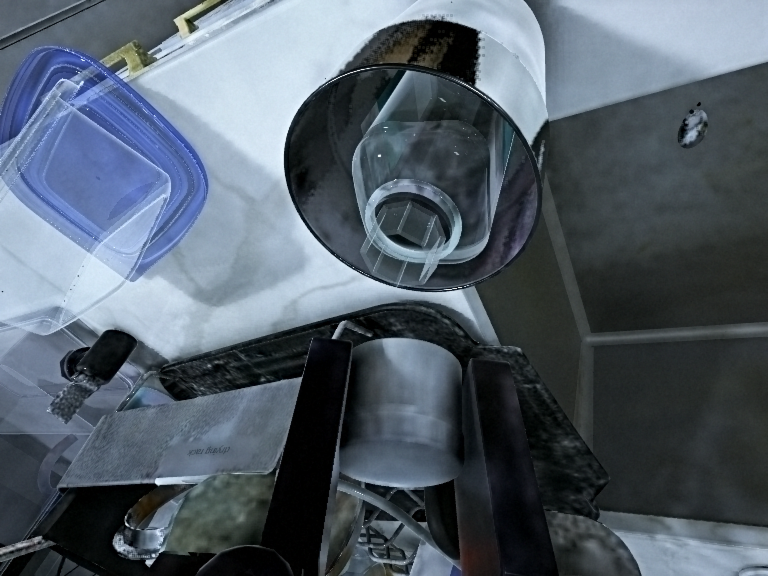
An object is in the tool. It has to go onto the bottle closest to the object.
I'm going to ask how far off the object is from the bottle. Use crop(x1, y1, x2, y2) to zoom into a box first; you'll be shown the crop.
crop(260, 170, 590, 500)
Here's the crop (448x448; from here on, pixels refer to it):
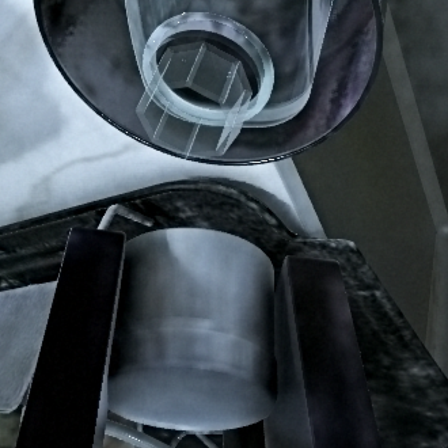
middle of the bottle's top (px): (186, 121)
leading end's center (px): (192, 270)
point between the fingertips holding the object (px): (193, 287)
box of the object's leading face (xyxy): [111, 226, 273, 308]
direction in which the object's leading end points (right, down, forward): [0.07, -0.78, 0.63]
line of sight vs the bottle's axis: 45.1°
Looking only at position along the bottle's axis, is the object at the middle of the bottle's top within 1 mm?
no
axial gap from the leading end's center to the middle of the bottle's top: 27.0 mm
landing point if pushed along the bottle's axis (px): (234, 142)
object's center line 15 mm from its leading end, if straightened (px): (161, 364)
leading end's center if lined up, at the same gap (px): (135, 246)
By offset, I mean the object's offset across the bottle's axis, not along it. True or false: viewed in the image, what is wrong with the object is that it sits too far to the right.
True
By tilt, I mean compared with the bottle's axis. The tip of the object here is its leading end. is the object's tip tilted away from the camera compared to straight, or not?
no
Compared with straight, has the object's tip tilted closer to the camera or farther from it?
Closer to the camera.
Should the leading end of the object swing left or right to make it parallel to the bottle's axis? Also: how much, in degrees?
right, 13.7°
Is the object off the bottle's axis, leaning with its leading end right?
no
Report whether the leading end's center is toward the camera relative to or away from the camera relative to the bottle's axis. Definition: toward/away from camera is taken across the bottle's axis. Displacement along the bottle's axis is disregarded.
away
